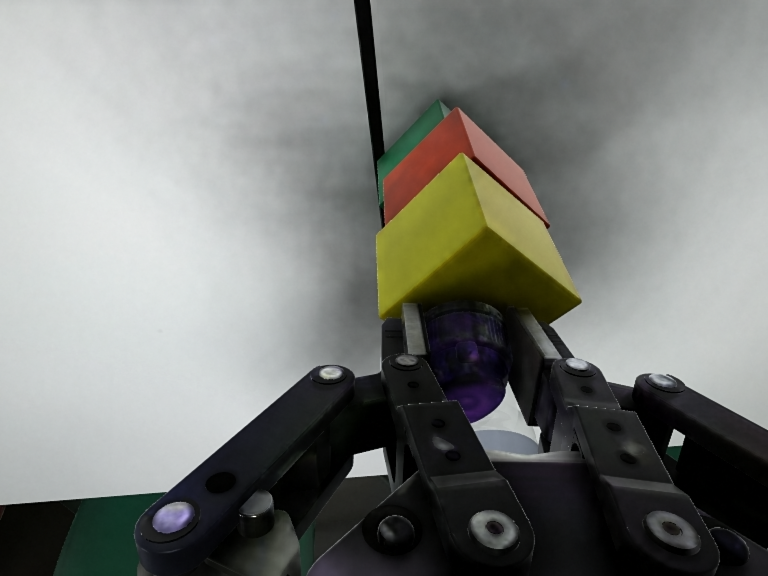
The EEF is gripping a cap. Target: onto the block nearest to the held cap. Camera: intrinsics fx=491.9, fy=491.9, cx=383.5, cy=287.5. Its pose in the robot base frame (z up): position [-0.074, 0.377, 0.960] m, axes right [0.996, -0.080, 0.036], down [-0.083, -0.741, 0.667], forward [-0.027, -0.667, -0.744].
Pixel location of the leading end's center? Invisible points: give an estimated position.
[459, 331]
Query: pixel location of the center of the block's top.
[480, 311]
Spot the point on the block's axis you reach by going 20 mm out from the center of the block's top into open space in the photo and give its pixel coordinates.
[492, 356]
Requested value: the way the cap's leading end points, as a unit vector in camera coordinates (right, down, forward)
[0.01, -0.69, 0.73]
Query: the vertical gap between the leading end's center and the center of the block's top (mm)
2.0
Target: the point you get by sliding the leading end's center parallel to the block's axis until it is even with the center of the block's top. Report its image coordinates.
[459, 327]
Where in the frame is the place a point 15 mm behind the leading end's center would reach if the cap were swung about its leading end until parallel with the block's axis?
[466, 365]
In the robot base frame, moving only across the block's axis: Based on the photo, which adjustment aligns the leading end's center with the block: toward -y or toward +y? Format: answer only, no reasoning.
+y
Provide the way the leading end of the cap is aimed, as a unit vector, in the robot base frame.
[0.05, 0.02, -1.00]
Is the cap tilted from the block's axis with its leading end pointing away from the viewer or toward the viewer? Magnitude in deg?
1° toward
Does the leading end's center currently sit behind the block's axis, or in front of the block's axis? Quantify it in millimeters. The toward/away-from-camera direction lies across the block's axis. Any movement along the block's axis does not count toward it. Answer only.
5.9 mm behind
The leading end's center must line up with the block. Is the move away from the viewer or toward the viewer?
Toward
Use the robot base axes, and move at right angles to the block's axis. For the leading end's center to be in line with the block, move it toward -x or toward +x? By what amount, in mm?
7.1 mm +x
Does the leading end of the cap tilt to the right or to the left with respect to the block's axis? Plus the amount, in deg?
3° right
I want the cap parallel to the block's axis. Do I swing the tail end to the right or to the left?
Right
